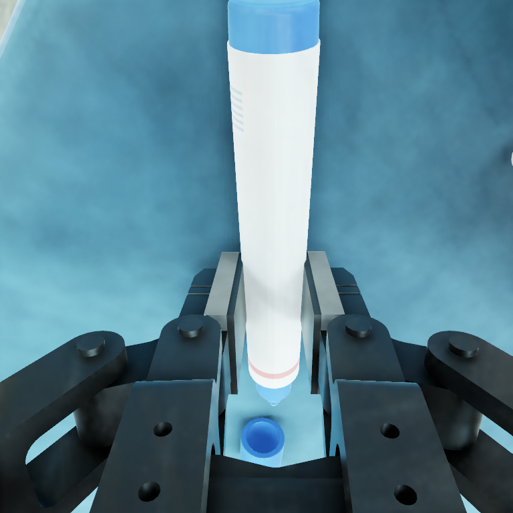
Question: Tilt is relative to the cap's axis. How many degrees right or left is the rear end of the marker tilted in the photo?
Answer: 4° left.
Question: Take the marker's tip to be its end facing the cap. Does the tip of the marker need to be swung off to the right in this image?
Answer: No.
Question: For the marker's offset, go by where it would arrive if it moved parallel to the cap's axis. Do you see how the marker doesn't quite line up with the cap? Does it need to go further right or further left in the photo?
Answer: It needs to go further left.
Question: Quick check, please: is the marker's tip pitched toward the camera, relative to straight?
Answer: No
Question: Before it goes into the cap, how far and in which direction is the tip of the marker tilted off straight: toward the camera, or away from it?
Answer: 5° away from the camera
